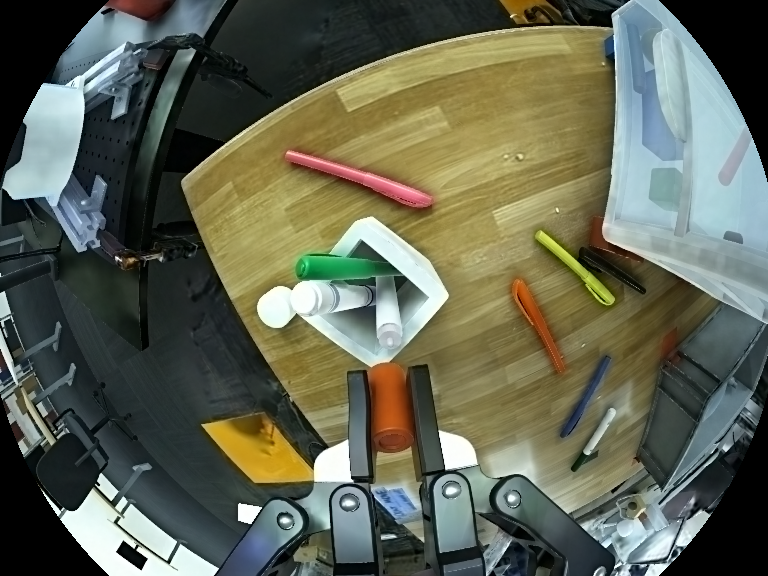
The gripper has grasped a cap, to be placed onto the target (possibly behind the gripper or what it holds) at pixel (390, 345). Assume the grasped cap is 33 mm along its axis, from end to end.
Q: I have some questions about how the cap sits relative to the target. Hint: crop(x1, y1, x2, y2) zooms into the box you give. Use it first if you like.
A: crop(290, 300, 440, 450)
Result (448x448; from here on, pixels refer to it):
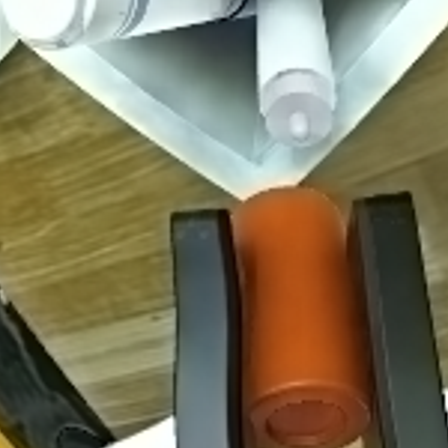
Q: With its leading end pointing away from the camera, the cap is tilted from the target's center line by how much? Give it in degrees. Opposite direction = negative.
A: -7
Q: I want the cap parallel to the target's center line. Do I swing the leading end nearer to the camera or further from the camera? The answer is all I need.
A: Further
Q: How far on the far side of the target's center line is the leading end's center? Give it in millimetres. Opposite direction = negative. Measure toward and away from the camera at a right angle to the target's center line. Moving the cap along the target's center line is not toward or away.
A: -1.9
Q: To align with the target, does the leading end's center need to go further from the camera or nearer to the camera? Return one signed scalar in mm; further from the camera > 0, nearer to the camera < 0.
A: 1.9
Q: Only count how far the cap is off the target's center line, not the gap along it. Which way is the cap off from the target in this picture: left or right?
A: left
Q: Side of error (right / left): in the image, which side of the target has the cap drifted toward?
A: Left
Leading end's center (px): (285,229)
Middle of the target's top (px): (300,136)
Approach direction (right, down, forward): [0.04, -0.28, 0.96]
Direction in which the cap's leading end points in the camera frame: [-0.06, -0.39, 0.92]
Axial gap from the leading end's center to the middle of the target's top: 31.1 mm
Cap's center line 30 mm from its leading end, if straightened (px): (275,384)
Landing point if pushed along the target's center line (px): (291,125)
